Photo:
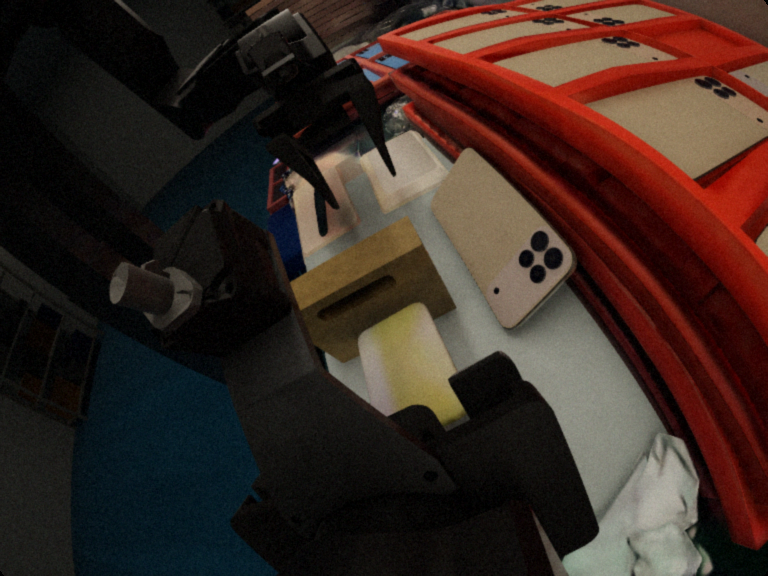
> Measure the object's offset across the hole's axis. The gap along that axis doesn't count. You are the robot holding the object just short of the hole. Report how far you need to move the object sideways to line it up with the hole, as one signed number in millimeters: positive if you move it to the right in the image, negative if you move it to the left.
-18.5 mm
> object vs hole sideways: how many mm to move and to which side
18.5 mm, left
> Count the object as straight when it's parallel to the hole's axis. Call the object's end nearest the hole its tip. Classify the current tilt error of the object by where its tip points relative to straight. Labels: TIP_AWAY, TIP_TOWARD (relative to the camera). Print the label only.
TIP_AWAY
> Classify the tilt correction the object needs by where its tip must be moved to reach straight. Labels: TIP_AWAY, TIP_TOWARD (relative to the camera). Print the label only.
TIP_TOWARD
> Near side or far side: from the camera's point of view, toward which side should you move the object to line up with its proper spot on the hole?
Near side
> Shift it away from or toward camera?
Toward
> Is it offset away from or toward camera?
Away
